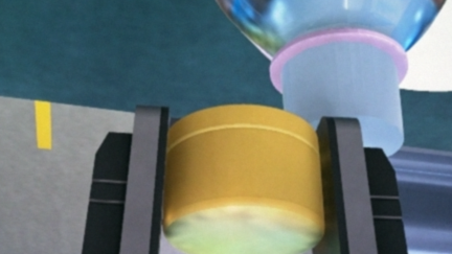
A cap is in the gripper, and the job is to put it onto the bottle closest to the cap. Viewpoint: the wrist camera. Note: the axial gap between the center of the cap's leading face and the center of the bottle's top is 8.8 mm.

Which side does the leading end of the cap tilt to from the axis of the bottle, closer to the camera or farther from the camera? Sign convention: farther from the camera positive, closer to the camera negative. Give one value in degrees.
1.4

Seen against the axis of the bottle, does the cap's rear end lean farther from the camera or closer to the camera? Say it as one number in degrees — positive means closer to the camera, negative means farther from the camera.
1.4

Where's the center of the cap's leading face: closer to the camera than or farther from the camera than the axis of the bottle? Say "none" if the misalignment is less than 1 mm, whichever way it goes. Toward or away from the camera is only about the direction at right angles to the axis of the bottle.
Closer
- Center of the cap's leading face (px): x=240, y=142
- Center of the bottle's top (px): x=344, y=142
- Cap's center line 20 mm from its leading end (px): x=242, y=233
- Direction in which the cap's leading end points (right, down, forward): [0.02, -0.83, 0.56]
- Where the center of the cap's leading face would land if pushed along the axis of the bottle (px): x=241, y=106
